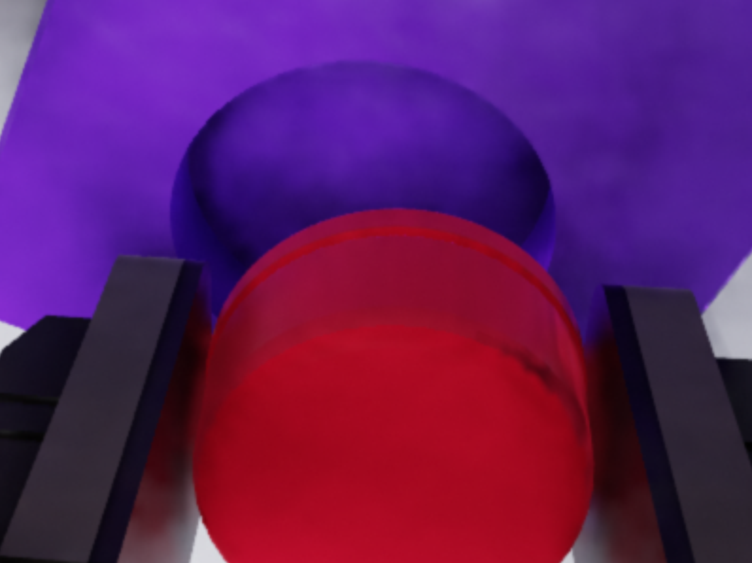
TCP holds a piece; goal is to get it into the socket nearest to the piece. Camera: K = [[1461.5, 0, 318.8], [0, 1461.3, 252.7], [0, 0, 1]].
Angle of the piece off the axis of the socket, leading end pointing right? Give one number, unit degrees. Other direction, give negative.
-1

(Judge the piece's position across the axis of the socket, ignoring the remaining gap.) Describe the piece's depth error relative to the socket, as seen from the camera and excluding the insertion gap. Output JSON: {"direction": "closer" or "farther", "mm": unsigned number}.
{"direction": "farther", "mm": 5}

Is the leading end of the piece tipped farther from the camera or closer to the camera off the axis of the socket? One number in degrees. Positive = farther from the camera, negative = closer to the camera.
+8

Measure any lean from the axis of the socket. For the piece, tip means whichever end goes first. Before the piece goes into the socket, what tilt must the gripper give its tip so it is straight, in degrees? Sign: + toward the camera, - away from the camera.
+8°

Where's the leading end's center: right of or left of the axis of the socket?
right

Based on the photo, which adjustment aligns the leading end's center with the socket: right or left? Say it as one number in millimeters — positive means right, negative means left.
-4

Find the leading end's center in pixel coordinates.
(394, 376)

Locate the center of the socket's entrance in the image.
(360, 231)

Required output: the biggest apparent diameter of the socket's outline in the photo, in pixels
386 px

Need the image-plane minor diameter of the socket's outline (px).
313 px

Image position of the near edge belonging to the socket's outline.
(375, 60)

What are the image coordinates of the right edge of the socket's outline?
(558, 250)

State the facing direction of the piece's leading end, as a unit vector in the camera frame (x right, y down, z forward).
[0.07, -0.49, 0.87]

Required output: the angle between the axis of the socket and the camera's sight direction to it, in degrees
37 deg

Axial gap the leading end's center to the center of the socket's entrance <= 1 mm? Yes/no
no

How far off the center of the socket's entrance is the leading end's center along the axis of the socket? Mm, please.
12 mm

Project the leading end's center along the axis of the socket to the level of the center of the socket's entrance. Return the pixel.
(402, 282)
